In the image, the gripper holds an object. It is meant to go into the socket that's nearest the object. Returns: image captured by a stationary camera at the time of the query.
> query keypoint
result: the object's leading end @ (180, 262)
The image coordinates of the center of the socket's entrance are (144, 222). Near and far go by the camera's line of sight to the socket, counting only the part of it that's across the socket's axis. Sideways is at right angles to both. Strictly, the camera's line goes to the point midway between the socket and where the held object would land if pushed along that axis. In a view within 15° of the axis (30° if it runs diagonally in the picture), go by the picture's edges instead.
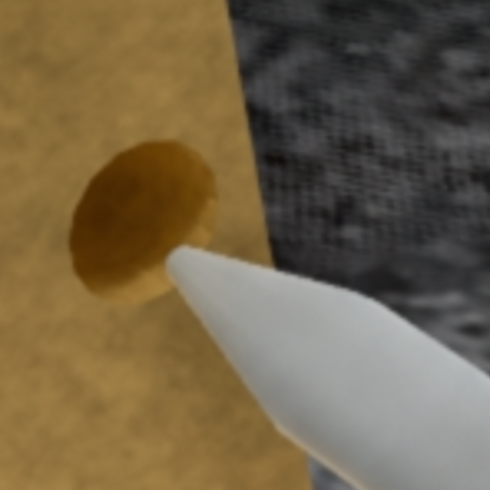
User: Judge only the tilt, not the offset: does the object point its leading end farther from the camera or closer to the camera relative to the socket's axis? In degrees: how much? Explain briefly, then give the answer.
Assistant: If it were straight, the object would be seen about 41° from end-on
It's seen about 42° from end-on
Its rear end leans 42 - 41 = 1° farther from the camera, so its leading end points closer to the camera
Final answer: 1 degree closer
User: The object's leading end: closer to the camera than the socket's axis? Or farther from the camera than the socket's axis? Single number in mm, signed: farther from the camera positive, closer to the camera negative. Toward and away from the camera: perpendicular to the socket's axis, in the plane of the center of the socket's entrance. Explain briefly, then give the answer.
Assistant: Leading end at (180, 262), socket at (144, 222)
Gap along the axis ≈ 4.5 mm
Pushed straight in, it lands at (151, 242)
Its miss has a component of 17.1 px farther from the camera
Scale that way ≈ 9.06 px/mm
Offset = 17.1 / 9.06 = 1.9 mm
Final answer: 1.9
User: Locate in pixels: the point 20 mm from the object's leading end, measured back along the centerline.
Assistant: (314, 356)
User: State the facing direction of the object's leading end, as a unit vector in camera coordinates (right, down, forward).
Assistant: [-0.55, -0.42, 0.72]
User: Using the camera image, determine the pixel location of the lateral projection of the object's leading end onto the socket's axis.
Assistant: (173, 242)
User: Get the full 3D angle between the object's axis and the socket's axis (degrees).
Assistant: 1
